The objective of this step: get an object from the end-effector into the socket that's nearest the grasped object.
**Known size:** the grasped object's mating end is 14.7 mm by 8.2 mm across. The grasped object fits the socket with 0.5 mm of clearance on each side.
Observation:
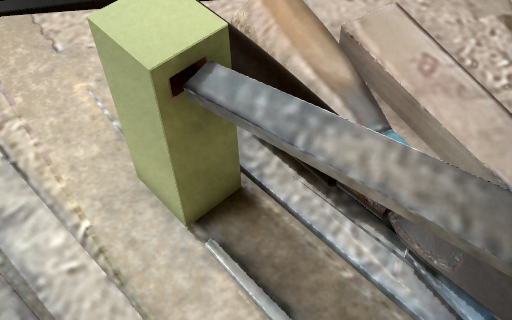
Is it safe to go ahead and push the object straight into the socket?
No. Swing the object's tail end 11° down in the image and 4° toward the camera, pivoting on its leading end. Turn it 12° clockwise, as seen from its tail end. Move the object 1.3 mm down in the image and 1.0 mm toward the camera. Then guide it straight in.

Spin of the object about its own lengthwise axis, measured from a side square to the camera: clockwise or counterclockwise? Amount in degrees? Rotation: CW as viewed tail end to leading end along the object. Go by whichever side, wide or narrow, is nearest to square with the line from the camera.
clockwise, 25°

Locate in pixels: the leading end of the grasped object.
[197, 78]

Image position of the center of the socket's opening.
[189, 77]

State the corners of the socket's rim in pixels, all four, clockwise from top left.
[169, 78], [205, 56], [207, 75], [172, 97]

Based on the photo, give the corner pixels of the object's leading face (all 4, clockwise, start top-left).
[205, 57], [211, 72], [188, 99], [182, 85]

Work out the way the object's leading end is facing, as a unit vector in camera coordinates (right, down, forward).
[-0.81, -0.43, 0.41]

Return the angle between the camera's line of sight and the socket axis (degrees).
51°

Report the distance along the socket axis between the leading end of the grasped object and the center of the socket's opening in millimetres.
2.3 mm

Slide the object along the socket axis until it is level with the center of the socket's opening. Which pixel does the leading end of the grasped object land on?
[192, 75]

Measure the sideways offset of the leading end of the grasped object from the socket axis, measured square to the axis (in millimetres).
1.6 mm
